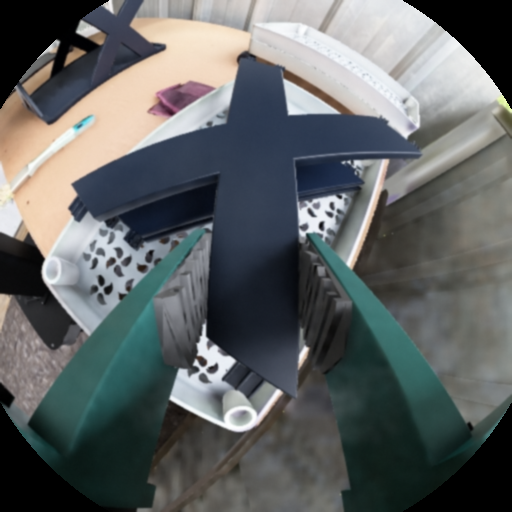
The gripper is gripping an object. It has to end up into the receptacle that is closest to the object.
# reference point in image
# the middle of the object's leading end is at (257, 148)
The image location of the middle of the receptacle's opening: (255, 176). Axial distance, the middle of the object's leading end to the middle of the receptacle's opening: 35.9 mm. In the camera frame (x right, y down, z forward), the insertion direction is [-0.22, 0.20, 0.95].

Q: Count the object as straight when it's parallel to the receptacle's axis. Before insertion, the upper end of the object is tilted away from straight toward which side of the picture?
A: Left

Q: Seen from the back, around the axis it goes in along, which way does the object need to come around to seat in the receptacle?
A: Counterclockwise

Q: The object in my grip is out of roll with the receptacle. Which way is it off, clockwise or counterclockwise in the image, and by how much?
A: Clockwise, by 4.9°.

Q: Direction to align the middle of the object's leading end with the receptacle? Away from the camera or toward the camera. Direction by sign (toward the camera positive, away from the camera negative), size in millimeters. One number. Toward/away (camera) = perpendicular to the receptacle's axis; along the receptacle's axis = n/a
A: -9.8

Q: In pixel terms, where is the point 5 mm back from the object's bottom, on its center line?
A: (257, 141)

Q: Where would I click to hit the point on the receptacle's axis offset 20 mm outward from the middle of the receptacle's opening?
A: (262, 157)

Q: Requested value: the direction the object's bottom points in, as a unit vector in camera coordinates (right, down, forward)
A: [-0.03, 0.23, 0.97]

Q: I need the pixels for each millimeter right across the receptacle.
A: 1.5

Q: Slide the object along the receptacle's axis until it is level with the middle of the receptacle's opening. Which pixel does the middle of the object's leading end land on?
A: (244, 185)
